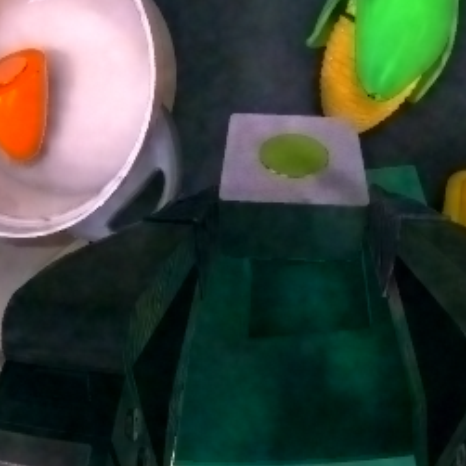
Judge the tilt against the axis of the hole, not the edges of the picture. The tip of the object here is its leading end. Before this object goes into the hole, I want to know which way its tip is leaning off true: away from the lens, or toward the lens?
Away from the lens

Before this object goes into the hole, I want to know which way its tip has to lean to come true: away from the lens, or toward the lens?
Toward the lens

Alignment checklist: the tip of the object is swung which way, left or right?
left

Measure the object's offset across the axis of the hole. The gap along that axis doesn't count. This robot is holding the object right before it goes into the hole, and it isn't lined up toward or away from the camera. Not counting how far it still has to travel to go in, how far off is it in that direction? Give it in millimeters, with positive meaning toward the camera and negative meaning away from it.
-11.2 mm
